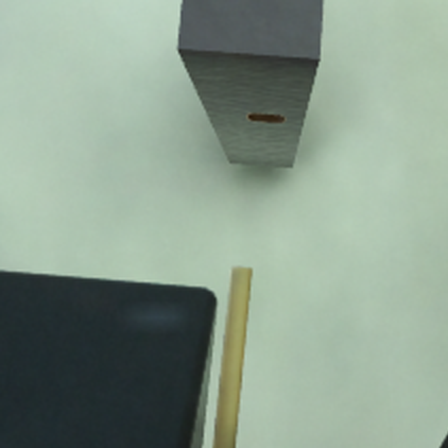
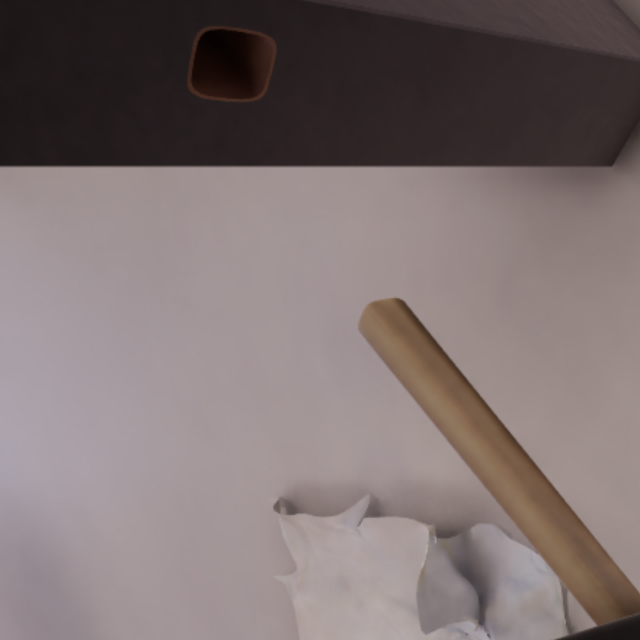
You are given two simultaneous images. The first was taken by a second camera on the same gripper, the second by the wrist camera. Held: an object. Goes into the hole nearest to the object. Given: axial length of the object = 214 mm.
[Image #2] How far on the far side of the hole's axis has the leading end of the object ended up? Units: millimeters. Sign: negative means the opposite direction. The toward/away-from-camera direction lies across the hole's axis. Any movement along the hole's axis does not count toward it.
0
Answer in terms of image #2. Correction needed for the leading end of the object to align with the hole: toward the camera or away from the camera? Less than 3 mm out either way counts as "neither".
neither
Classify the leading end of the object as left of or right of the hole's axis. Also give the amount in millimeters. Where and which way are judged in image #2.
left, 4 mm
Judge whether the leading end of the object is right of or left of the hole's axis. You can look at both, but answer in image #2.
left
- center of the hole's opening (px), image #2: (232, 65)
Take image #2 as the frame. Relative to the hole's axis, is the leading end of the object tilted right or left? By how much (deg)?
0°
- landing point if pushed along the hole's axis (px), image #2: (196, 85)
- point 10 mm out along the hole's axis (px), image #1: (262, 165)
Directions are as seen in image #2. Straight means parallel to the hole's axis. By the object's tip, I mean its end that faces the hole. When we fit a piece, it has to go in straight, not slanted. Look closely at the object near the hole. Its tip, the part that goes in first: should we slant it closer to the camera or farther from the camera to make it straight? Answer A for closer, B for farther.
B
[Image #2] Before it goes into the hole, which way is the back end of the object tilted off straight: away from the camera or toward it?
The back end is tilted 2° away from the camera.
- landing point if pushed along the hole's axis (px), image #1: (253, 113)
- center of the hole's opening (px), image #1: (266, 118)
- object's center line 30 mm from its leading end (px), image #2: (574, 554)
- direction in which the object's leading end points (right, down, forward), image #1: [0.09, -0.99, 0.12]
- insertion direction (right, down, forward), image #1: [0.07, -0.99, 0.14]
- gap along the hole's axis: 31 mm
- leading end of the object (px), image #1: (241, 266)
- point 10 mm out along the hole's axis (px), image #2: (290, 136)
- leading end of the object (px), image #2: (378, 313)
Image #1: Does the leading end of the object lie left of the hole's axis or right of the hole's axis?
left
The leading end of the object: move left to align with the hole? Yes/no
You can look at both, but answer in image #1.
no
